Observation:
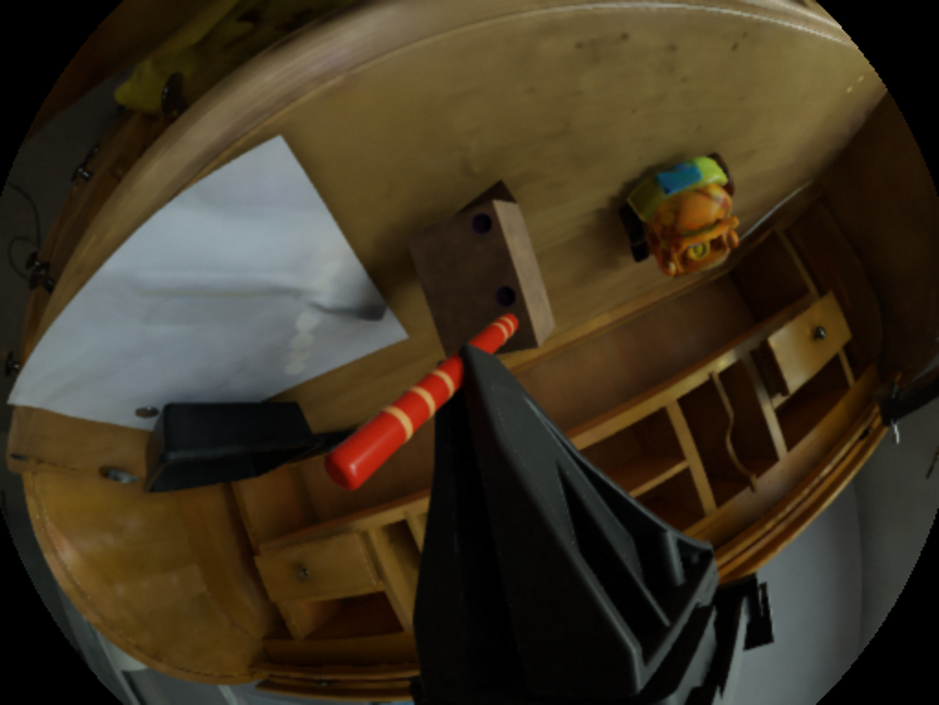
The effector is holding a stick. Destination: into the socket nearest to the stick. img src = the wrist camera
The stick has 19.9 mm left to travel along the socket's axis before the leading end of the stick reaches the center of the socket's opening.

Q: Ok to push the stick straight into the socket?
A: No. Move the stick 8.7 mm left and 4.2 mm up in the image. Then push it straight in.

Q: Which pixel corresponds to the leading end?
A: (509, 322)

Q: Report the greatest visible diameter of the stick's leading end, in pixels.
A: 20

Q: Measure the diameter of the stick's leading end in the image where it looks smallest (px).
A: 18

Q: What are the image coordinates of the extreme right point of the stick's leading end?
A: (519, 323)

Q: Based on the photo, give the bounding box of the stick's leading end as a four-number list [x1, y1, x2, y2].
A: [499, 312, 519, 331]

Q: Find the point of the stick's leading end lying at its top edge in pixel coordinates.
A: (509, 312)

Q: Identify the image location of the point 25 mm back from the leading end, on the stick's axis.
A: (482, 346)

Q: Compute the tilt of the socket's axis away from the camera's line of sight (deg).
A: 23

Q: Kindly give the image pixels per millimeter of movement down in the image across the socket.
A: 2.4

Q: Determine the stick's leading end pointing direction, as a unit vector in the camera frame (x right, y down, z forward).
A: [0.41, -0.35, 0.84]

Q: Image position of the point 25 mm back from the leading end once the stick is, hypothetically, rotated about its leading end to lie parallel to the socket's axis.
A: (481, 345)

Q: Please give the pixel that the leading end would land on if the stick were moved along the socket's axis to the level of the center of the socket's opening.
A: (525, 309)
